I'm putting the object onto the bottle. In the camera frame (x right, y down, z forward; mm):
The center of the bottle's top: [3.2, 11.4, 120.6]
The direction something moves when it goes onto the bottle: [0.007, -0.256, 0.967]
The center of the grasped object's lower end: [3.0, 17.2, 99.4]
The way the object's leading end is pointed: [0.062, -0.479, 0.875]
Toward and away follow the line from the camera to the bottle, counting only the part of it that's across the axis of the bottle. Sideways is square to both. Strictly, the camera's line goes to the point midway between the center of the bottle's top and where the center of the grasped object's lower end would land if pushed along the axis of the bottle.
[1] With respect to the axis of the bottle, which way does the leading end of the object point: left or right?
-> Right
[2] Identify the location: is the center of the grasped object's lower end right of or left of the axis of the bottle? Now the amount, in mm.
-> 0.1 mm left
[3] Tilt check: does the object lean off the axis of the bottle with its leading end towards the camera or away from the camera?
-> Towards
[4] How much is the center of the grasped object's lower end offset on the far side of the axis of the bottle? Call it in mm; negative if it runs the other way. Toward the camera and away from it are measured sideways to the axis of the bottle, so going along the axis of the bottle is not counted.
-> 0.2
